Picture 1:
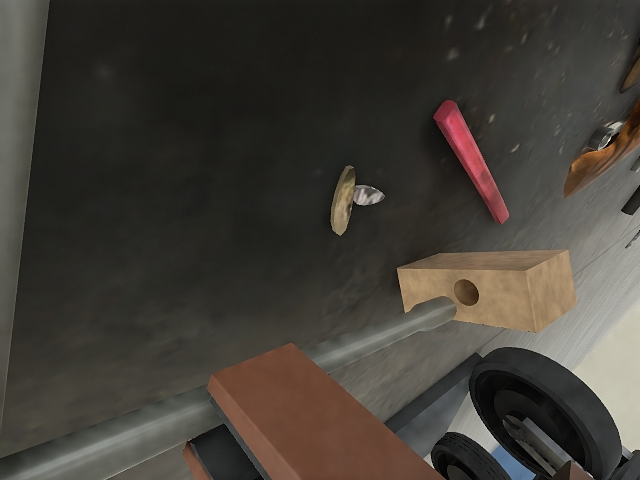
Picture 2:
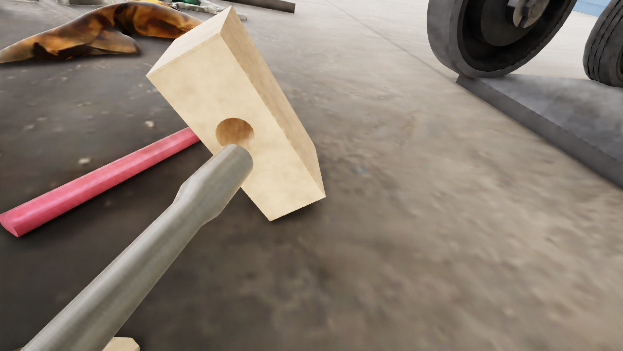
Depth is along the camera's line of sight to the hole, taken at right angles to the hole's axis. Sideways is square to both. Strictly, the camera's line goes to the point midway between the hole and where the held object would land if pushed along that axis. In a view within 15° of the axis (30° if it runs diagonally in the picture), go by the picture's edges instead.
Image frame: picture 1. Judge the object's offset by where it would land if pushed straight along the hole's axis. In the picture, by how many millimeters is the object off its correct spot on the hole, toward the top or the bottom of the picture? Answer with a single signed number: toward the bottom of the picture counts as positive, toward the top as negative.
+2.7 mm

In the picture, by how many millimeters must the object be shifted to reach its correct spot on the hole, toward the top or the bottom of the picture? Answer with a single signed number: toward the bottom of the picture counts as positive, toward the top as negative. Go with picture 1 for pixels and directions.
-2.7 mm

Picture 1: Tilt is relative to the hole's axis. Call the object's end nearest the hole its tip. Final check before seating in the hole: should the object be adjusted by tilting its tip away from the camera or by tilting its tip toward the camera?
It should be adjusted by tilting its tip 19° toward the camera.

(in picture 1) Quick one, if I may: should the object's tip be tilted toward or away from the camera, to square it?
Toward

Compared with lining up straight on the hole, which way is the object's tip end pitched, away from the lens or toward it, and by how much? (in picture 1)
Away from the lens, 19°

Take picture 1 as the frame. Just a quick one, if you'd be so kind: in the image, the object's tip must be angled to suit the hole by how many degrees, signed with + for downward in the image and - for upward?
-2°

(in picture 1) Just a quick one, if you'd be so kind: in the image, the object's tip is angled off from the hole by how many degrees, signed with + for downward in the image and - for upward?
+2°

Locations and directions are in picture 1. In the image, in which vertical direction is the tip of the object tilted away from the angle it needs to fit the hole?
Down
